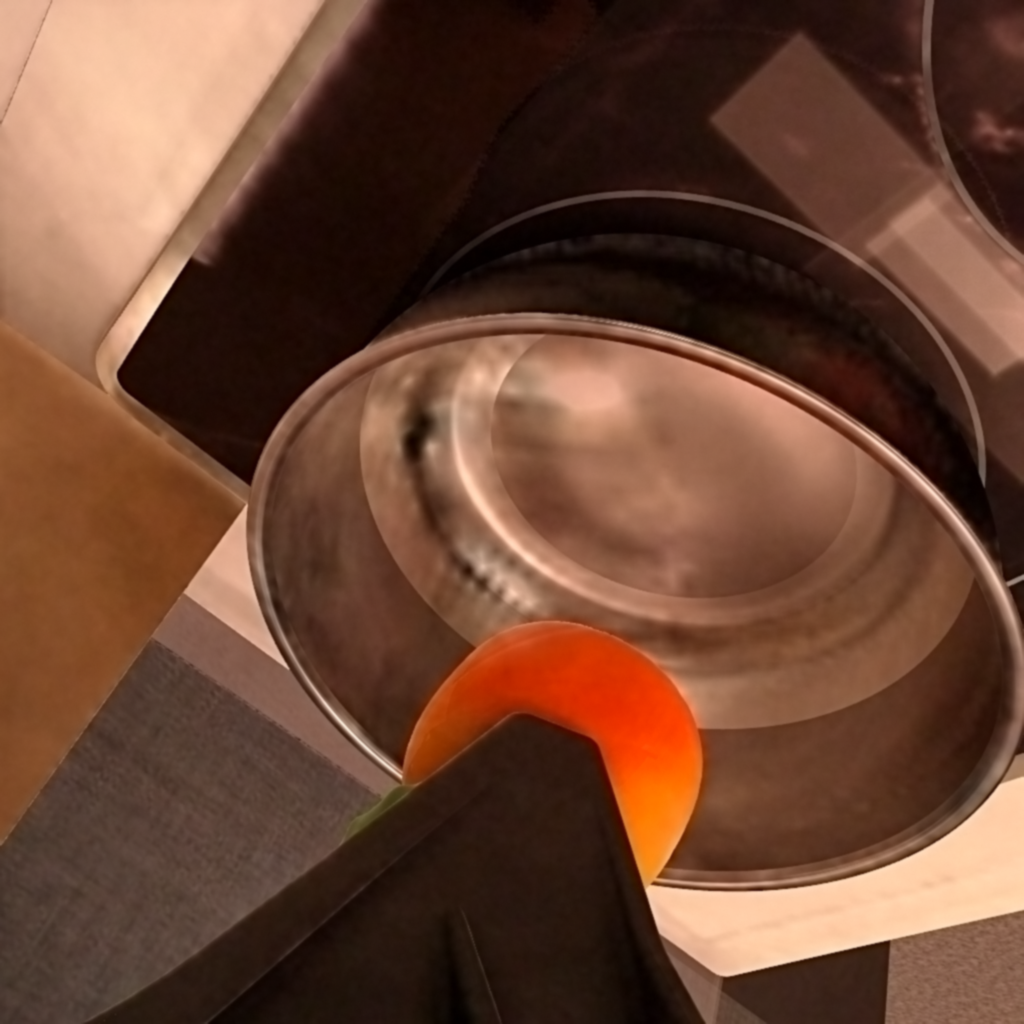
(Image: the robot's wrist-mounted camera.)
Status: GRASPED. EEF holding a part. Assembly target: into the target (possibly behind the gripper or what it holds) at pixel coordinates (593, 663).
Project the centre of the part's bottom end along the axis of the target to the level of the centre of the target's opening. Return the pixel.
[599, 667]
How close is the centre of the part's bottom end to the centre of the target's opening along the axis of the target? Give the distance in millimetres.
13 mm
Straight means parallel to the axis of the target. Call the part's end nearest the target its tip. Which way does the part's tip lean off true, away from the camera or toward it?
Away
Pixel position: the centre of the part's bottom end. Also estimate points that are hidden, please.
[577, 734]
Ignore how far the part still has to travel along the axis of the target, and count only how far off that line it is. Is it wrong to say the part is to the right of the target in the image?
No
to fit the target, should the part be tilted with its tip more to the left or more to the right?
left
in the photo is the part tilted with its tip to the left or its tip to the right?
right
